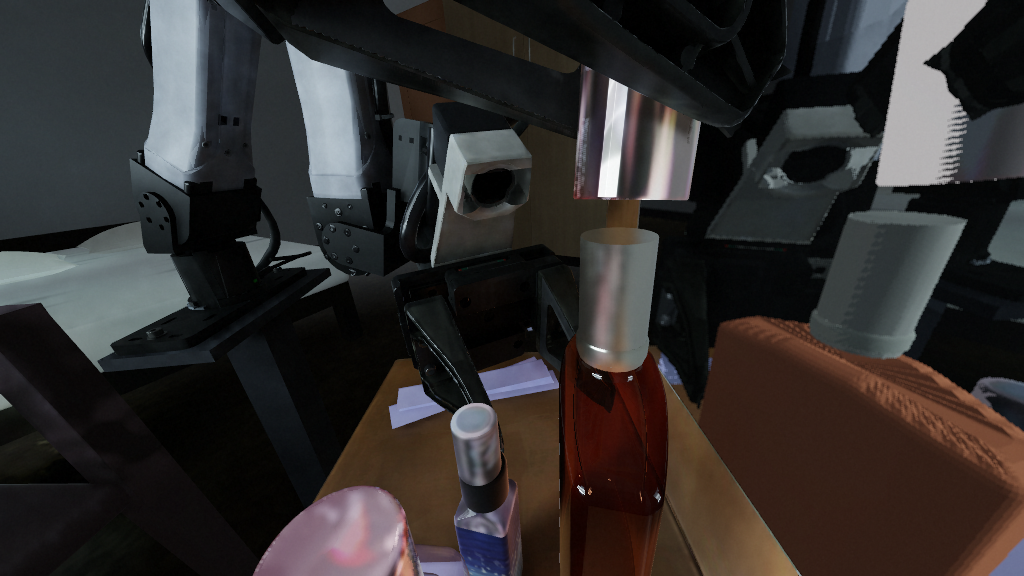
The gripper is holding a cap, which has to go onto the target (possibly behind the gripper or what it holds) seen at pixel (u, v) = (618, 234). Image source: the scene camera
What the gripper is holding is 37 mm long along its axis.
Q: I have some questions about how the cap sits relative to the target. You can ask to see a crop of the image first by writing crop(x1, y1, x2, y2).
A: crop(510, 60, 760, 310)
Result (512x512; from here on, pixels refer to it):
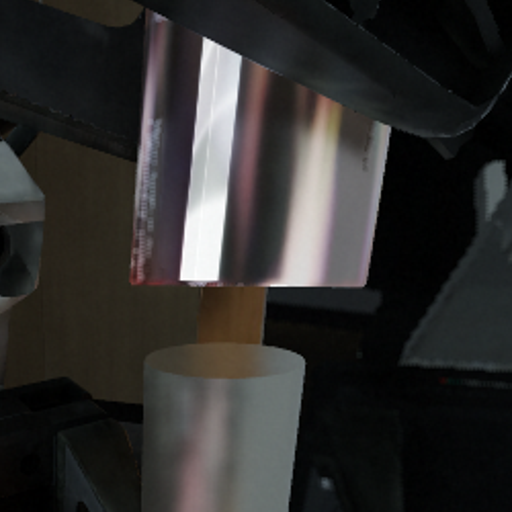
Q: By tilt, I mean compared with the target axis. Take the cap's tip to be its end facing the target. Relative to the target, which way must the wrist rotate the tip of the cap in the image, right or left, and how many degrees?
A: Right, 2 degrees
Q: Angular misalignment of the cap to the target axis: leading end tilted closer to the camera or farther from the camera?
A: closer
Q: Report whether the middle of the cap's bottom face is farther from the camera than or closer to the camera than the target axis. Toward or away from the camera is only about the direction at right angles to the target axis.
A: closer
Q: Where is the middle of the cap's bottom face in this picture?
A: (241, 286)
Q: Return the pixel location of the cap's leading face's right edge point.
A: (364, 287)
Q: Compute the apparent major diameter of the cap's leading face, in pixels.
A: 235 px
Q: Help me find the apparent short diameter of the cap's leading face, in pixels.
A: 2 px
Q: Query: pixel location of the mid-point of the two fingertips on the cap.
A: (347, 109)
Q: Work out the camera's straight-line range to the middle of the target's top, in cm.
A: 8.1 cm
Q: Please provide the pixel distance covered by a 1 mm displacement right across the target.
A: 8.9
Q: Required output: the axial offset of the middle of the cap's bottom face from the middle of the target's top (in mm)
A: 9 mm
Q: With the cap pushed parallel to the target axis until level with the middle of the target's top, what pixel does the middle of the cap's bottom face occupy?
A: (234, 372)
